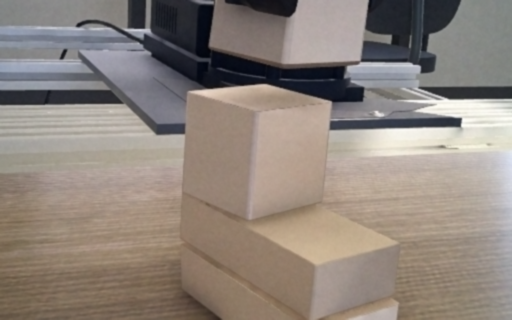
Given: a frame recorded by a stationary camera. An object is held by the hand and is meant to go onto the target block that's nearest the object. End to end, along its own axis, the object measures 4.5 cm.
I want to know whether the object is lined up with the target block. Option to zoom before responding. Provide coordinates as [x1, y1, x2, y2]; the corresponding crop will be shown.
[100, 0, 400, 300]
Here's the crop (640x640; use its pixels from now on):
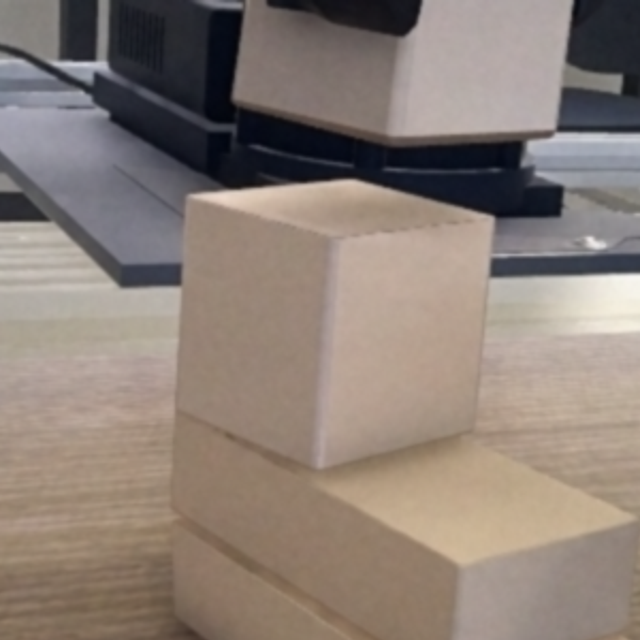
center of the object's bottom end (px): x=392, y=122
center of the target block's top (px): x=342, y=205
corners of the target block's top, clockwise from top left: x=182, y=194, x=352, y=178, x=502, y=216, x=330, y=238
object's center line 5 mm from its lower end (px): x=396, y=83
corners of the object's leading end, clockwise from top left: x=227, y=105, x=396, y=100, x=559, y=140, x=388, y=149
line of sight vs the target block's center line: 79 degrees
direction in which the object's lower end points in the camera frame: [-0.10, 0.96, 0.28]
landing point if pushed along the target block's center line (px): x=385, y=211
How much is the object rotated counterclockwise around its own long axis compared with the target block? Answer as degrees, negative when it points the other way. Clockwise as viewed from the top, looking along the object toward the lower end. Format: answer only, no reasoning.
-1
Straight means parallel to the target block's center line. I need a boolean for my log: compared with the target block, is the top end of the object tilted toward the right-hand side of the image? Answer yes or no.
yes
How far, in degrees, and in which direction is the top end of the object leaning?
2° to the right
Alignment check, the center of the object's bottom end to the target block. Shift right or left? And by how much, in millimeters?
5.6 mm left
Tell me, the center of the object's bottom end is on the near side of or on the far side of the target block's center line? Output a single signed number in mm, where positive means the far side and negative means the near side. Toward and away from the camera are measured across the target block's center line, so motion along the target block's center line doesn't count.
-1.6
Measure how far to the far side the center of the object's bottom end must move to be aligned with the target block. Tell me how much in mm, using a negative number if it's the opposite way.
1.6
